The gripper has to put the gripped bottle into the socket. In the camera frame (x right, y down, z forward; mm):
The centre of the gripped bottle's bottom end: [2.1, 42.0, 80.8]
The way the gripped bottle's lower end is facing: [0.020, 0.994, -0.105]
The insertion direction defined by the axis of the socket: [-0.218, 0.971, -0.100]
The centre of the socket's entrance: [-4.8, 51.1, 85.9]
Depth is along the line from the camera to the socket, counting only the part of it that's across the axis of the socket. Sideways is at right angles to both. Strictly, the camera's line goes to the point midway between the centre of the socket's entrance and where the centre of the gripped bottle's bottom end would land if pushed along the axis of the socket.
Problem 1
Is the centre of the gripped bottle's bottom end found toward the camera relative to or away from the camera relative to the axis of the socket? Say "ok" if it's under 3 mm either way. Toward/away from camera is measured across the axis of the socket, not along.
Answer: Toward
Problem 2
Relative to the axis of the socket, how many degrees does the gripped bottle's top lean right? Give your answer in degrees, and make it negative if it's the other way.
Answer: -14
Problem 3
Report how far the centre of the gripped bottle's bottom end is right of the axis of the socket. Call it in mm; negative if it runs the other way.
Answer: 5.3
